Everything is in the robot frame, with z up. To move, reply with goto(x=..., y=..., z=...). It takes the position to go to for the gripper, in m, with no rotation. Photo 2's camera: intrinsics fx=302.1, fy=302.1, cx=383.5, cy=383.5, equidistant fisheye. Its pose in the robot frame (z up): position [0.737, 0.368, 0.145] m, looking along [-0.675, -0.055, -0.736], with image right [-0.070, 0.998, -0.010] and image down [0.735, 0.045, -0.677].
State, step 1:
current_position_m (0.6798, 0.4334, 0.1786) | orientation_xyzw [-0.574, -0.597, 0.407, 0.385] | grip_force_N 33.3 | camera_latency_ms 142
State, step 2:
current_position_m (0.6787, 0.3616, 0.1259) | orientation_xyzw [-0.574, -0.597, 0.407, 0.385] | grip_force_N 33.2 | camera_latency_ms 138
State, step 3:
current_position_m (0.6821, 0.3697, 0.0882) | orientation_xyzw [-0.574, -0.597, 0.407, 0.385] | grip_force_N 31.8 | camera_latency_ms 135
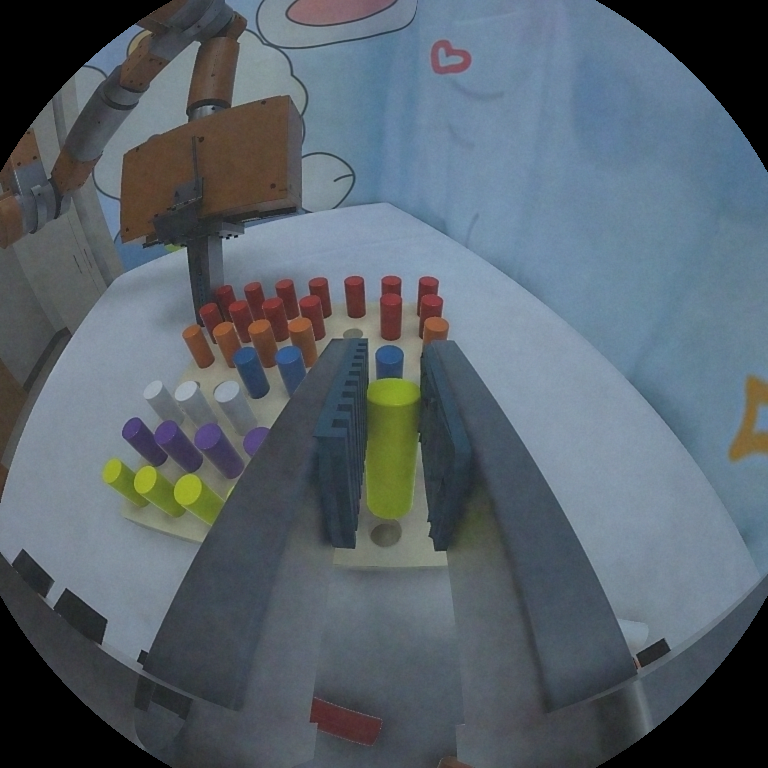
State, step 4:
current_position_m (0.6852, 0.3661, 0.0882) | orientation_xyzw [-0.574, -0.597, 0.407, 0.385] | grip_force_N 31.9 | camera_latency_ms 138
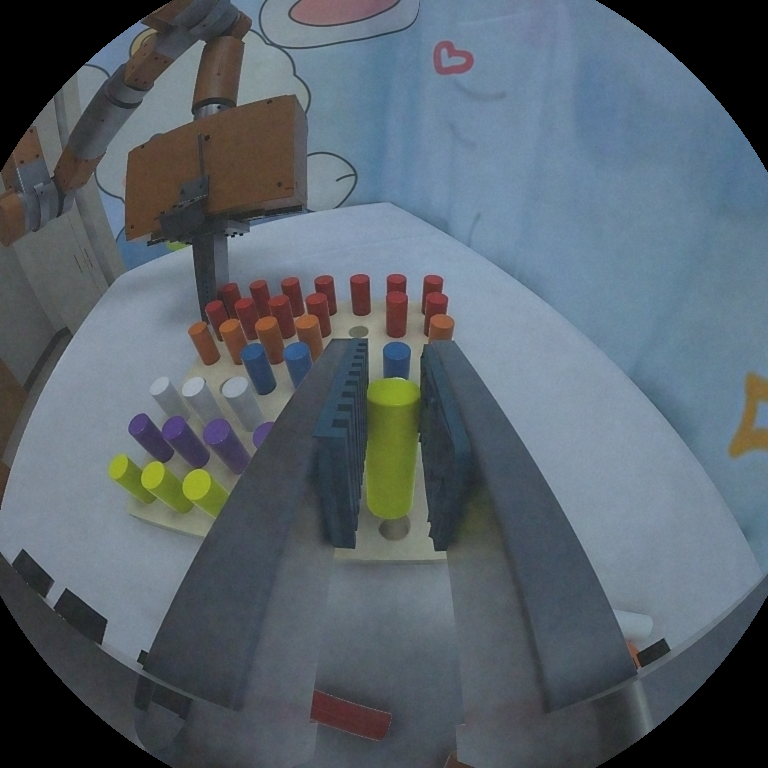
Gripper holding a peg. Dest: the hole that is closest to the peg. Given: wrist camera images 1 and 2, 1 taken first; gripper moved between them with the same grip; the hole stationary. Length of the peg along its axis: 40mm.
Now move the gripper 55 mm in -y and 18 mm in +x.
goto(x=0.7032, y=0.3111, z=0.0882)
